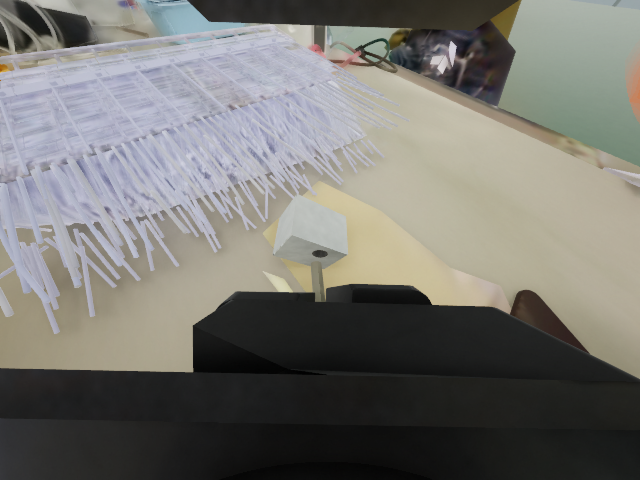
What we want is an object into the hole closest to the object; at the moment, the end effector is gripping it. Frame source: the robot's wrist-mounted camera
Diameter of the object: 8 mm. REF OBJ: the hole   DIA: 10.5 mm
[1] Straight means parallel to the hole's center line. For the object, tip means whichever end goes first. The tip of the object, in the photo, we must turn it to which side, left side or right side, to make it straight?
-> right
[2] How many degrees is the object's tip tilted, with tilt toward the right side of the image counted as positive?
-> -7°
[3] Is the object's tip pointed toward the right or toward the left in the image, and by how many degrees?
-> Toward the left, 7°
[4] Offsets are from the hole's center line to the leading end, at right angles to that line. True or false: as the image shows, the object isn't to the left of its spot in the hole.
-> False
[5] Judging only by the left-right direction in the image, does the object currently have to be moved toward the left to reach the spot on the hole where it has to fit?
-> No
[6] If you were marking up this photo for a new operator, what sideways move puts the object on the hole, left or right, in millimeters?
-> Right, 3 mm
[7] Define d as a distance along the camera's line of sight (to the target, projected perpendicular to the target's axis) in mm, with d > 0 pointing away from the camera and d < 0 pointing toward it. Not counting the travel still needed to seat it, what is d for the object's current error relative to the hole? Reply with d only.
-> -3
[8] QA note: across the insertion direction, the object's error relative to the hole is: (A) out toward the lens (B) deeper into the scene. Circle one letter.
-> A
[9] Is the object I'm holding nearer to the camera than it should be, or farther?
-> It's nearer than it should be.
